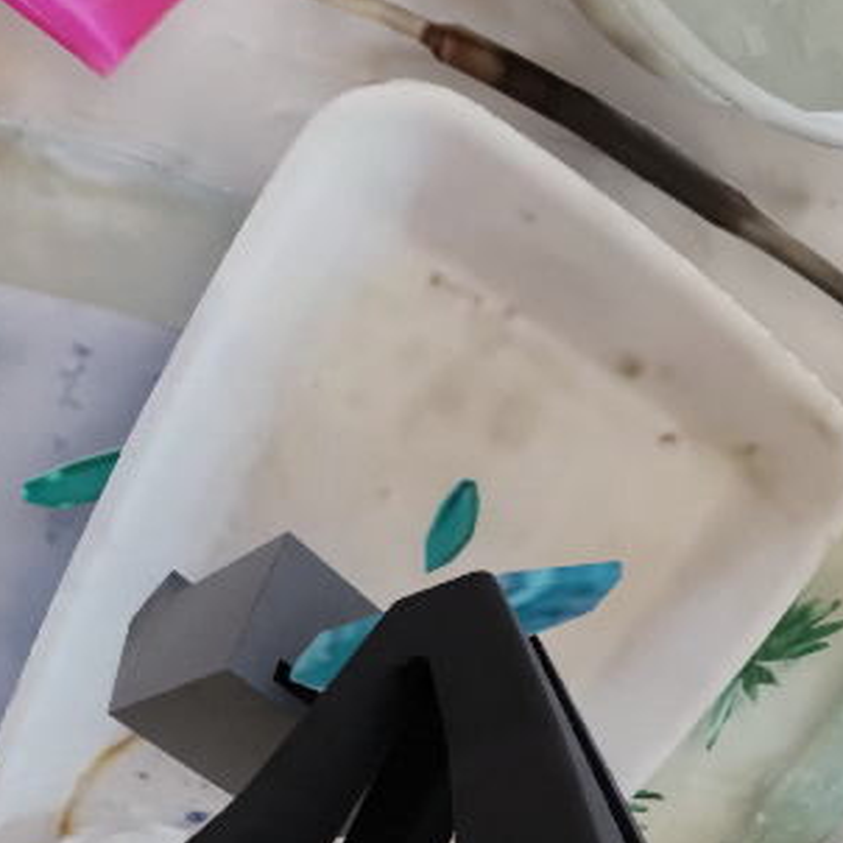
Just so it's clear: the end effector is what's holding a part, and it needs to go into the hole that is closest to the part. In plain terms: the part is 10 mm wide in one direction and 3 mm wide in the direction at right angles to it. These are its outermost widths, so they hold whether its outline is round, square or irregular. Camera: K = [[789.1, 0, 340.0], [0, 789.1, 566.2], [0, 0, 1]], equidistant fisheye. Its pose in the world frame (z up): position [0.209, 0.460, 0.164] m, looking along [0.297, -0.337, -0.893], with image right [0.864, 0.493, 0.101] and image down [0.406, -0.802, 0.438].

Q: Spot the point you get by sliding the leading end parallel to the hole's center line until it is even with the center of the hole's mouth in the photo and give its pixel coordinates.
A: (287, 677)

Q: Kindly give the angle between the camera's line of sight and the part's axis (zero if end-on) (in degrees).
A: 51°

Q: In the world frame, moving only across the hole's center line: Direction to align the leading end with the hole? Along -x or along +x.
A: +x

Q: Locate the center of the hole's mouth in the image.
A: (302, 688)

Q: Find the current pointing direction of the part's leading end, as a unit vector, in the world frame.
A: [-0.39, -0.81, -0.43]

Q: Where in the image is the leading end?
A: (294, 674)

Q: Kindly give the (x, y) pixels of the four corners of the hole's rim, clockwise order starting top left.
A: (280, 658), (331, 696), (323, 717), (271, 679)

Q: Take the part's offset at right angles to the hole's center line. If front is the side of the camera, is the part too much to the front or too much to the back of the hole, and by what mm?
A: Too much to the front, 2.1 mm.

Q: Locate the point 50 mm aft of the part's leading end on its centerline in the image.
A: (615, 575)

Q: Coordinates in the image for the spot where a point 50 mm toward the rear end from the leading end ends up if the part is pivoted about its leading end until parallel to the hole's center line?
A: (583, 572)

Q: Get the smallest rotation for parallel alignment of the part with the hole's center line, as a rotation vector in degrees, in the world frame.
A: [5, -6, 7]

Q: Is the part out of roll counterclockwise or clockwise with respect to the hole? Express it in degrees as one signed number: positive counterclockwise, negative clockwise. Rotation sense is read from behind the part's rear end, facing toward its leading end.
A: -1

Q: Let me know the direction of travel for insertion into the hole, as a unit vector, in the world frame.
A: [-0.24, -0.80, -0.55]

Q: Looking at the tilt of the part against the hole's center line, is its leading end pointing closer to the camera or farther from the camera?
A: closer

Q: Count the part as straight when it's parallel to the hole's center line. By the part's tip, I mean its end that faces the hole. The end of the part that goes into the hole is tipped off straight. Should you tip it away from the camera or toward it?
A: away

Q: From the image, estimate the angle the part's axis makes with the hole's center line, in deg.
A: 11°
